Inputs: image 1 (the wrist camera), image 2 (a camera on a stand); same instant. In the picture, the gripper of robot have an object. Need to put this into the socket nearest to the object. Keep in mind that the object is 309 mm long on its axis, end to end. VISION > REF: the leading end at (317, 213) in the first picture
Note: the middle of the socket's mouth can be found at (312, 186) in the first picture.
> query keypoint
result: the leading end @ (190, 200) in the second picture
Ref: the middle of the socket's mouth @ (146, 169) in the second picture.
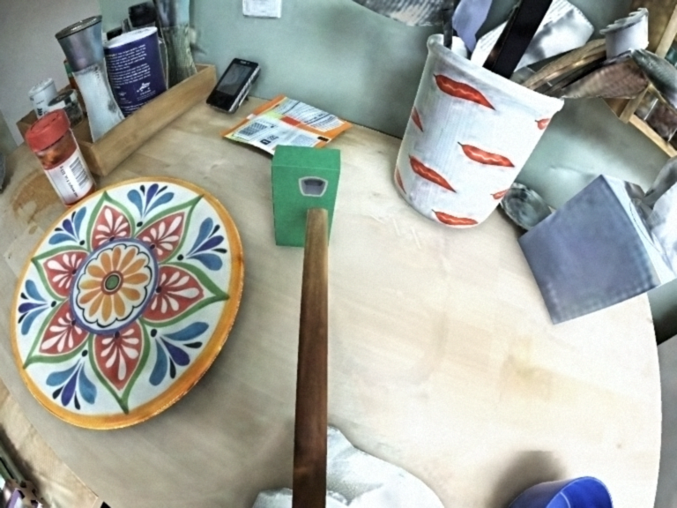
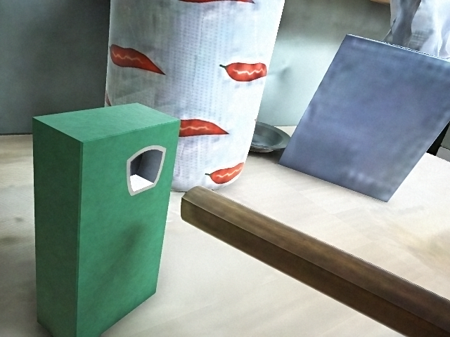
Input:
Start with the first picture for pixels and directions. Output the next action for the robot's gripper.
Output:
Move the object 4.8 mm to the left and 7.3 mm toward the viewer. Then slide it straight in.
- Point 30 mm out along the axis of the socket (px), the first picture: (310, 216)
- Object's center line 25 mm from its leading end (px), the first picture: (316, 240)
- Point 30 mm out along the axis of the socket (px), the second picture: (206, 199)
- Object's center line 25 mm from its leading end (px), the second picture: (244, 228)
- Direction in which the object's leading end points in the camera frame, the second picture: [-0.83, -0.36, 0.42]
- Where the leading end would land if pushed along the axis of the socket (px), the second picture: (152, 181)
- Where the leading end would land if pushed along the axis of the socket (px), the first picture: (318, 194)
